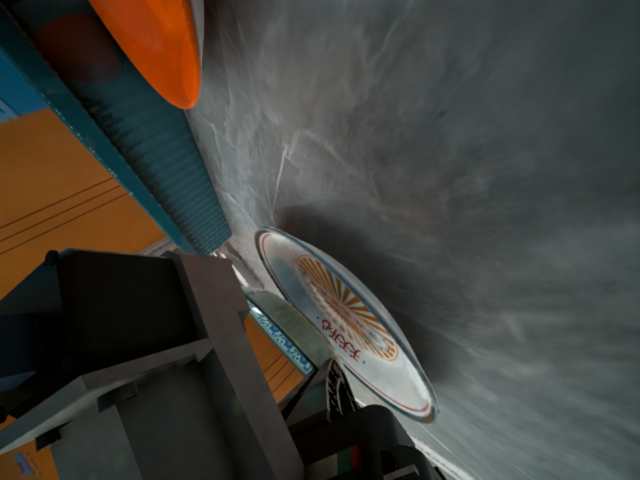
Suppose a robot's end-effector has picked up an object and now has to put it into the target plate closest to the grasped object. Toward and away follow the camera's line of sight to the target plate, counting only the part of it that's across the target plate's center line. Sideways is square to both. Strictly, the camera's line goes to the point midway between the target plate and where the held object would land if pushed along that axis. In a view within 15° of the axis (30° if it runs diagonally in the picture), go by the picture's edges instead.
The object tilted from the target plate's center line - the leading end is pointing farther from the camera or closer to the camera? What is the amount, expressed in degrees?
Farther, 2 degrees
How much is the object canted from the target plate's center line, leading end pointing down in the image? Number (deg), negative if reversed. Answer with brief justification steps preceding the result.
Leading end at (306, 328)
20 mm back along its center line: (290, 346)
If it were straight, that would be at (289, 345)
The difference has a component of 1.3 px down in the image
At about 1.2 px/mm, that's 1.3 / 1.2 = 1.1 mm
Its rear end leans asin(1.1 / 20) = 3° that way, so its leading end points up in the image
Answer: -3
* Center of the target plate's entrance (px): (325, 322)
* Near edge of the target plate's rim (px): (356, 297)
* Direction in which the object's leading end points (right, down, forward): [0.67, -0.60, 0.45]
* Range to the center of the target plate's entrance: 19.9 cm
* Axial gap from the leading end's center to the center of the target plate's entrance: 9.6 mm
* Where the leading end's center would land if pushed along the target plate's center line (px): (314, 321)
